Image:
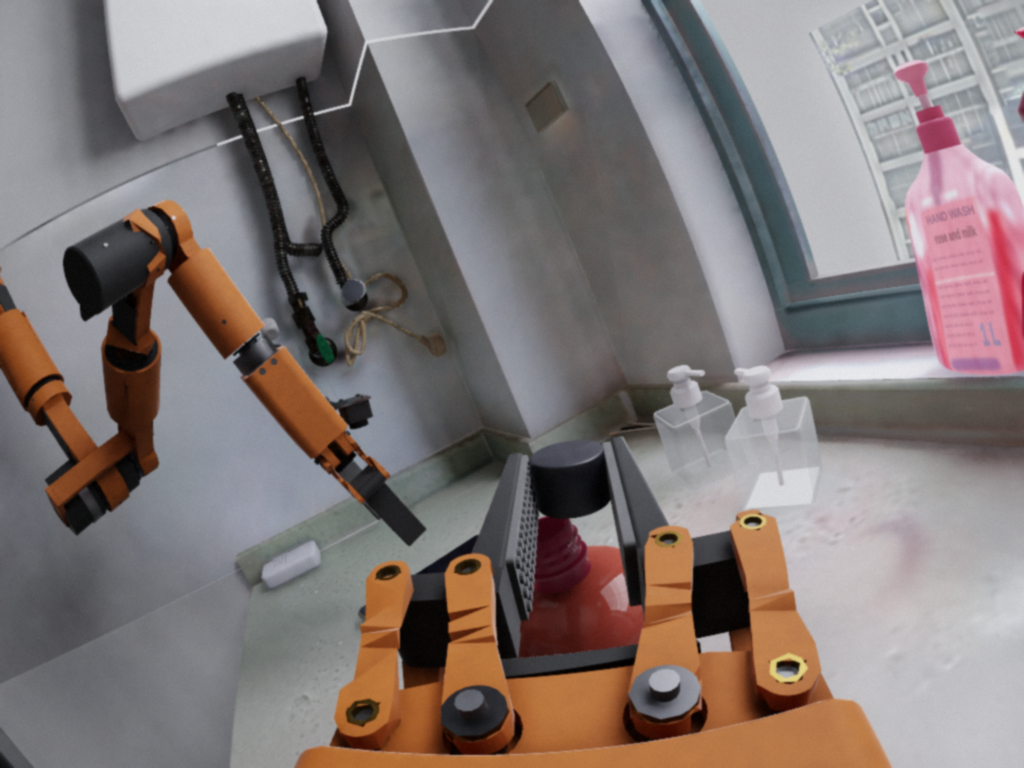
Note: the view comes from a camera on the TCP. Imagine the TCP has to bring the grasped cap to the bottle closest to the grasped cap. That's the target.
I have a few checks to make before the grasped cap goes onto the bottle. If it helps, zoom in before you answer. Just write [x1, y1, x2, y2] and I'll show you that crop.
[510, 370, 740, 600]
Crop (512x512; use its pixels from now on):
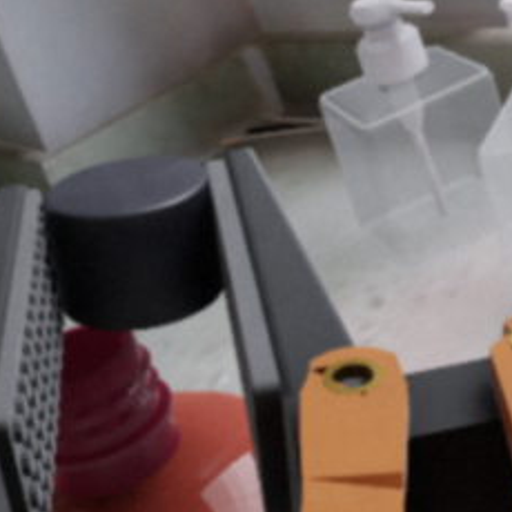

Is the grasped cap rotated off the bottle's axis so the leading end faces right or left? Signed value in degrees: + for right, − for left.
-12

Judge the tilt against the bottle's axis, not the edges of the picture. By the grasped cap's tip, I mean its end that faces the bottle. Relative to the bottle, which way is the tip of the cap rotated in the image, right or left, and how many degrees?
Left, 12 degrees

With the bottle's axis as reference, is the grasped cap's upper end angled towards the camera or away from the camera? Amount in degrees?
towards, 1°

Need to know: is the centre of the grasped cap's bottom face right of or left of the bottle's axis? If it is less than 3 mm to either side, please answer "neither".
right

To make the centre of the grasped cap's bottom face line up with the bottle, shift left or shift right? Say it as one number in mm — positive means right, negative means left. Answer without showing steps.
-14.6

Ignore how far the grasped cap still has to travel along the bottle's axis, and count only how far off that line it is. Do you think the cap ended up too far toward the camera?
Yes
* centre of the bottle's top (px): (71, 356)
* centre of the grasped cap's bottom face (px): (143, 293)
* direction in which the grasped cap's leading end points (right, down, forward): [0.19, 0.97, 0.18]
